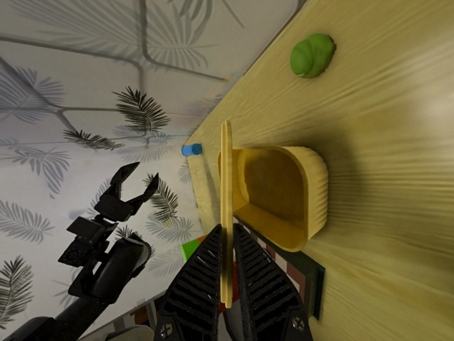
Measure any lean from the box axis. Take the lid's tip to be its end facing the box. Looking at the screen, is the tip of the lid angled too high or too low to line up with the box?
Too low
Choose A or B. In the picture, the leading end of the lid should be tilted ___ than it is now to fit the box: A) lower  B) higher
B
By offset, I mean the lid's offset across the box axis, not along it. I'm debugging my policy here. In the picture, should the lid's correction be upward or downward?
Upward
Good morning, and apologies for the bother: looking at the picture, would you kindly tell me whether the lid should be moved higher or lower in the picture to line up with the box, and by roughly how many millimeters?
Higher, by 7.4 mm
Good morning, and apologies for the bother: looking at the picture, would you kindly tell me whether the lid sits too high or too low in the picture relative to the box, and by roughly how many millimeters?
Too low, by 7.4 mm
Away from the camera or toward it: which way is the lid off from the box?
toward
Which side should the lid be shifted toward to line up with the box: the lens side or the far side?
the far side
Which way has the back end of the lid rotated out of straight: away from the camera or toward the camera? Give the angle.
Away from the camera, 23°
